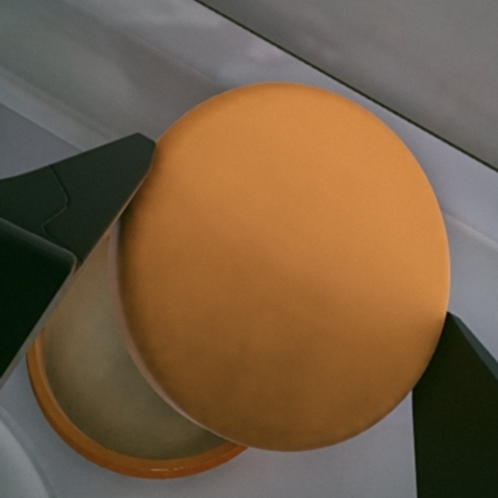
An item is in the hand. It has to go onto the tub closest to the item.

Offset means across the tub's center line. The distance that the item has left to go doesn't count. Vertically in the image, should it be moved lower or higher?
Lower
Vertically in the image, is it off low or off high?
High
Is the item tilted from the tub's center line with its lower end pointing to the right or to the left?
left
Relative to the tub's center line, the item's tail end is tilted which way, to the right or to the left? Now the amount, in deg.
right, 16 degrees
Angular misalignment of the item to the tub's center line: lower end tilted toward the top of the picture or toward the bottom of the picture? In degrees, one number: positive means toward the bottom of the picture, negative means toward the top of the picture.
-12
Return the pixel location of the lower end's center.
(283, 261)
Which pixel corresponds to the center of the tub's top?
(171, 322)
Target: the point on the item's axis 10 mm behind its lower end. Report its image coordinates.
(305, 258)
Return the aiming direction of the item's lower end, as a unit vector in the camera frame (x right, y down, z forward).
[-0.45, 0.16, 0.88]
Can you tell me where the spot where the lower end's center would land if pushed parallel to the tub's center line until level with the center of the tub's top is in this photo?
(263, 299)
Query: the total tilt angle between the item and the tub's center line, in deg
21 degrees
